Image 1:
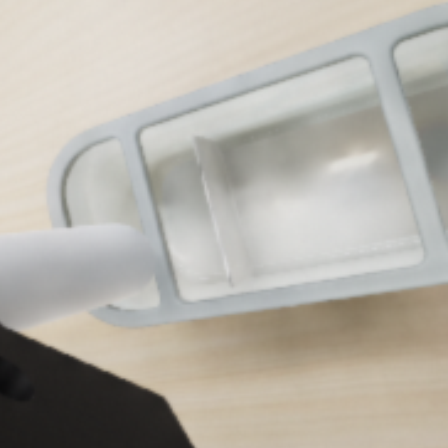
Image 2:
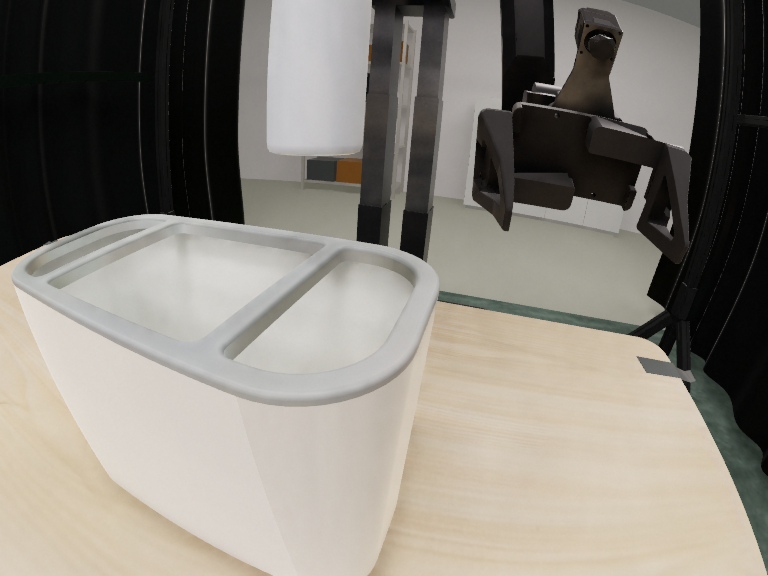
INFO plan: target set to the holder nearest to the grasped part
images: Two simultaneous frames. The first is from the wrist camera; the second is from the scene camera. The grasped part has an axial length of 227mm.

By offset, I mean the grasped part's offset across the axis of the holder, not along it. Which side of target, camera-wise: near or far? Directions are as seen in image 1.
Near.
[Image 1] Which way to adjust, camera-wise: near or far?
Far.
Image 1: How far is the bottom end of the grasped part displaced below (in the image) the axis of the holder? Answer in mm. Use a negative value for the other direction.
+11.9
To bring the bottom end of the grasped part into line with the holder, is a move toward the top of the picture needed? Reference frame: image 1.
yes
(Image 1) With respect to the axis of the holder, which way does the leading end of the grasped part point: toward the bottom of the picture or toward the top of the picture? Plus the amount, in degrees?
0°
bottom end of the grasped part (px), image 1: [119, 260]
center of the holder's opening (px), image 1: [103, 229]
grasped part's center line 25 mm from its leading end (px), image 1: [88, 266]
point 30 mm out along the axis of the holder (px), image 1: [68, 233]
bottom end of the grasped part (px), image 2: [314, 151]
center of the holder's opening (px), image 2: [347, 294]
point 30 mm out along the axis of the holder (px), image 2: [352, 167]
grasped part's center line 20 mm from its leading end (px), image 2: [317, 75]
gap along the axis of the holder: 31.6 mm
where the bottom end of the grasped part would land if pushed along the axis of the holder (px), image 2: [312, 264]
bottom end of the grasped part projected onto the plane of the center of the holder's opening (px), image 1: [152, 253]
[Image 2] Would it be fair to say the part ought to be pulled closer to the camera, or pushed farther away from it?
pulled
